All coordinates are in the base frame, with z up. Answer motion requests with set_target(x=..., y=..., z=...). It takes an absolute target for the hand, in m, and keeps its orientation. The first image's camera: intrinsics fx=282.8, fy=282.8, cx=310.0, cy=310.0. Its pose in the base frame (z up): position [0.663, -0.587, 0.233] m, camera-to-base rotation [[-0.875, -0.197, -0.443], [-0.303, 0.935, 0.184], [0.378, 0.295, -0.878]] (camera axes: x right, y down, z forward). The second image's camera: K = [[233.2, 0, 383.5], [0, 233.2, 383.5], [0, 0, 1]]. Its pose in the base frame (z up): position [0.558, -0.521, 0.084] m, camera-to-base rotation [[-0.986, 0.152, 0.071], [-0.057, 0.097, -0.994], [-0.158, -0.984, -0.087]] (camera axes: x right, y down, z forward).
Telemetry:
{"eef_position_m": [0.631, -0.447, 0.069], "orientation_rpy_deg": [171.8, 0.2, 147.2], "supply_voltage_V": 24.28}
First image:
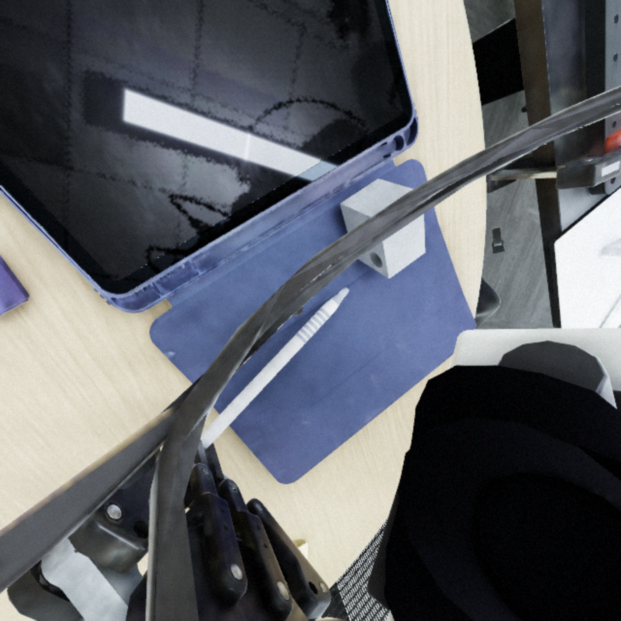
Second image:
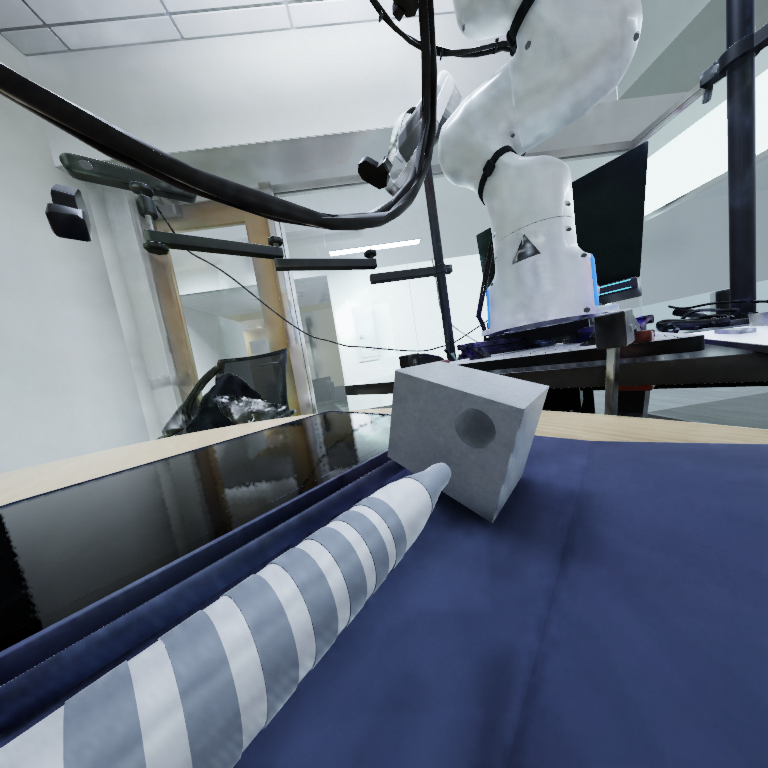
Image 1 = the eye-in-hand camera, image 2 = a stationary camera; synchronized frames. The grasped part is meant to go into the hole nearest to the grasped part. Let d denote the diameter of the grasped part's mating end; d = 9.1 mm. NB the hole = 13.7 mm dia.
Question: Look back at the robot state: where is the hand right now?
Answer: [0.631, -0.447, 0.069]
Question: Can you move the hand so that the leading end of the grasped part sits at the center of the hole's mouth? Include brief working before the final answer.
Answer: Now at [0.631, -0.447, 0.069]
Move by [-0.015, -0.026, 0.000]
x: 0.631 - 0.015 = 0.616
y: -0.447 - 0.026 = -0.473
z: 0.069 + 0.000 = 0.069
Answer: set_target(x=0.616, y=-0.473, z=0.069)
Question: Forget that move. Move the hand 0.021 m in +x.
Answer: set_target(x=0.652, y=-0.447, z=0.069)
